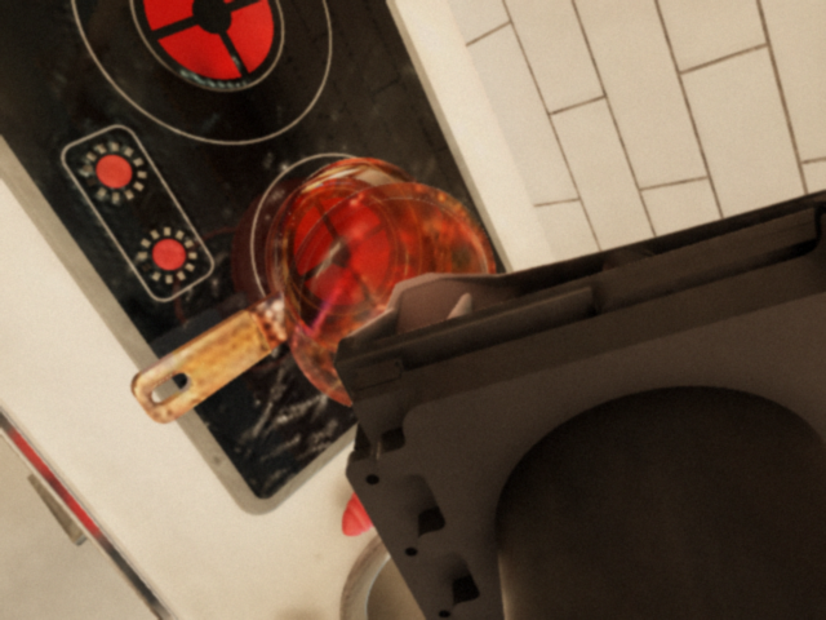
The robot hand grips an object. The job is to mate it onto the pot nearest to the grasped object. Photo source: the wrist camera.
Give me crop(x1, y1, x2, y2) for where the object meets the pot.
crop(140, 100, 570, 530)
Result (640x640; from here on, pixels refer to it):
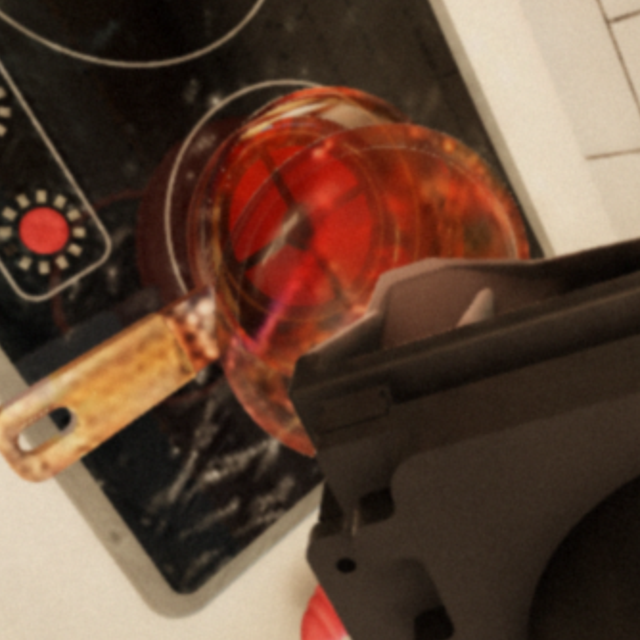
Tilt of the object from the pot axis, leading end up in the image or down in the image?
up
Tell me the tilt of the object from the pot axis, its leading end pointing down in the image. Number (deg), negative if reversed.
-13
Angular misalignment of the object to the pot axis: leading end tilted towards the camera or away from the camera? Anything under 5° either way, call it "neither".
away
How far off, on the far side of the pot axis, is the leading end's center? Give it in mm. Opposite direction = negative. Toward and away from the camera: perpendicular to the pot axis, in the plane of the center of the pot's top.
-18.9
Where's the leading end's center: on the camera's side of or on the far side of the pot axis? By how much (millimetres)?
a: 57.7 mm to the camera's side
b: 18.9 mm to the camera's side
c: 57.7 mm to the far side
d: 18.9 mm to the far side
b
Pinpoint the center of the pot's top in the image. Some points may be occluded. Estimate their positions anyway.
(343,237)
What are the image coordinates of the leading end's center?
(382,298)
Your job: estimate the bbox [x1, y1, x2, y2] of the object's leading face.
[213, 123, 526, 460]
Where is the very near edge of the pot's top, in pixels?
(208,240)
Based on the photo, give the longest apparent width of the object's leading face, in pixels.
347 px
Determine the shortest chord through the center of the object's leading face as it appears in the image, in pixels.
300 px
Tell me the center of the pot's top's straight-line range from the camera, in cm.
27.1 cm
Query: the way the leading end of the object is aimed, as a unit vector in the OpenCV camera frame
[-0.46, -0.26, 0.85]
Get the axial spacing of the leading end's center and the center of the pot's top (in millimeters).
48.8 mm
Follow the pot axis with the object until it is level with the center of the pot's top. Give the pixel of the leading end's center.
(289,296)
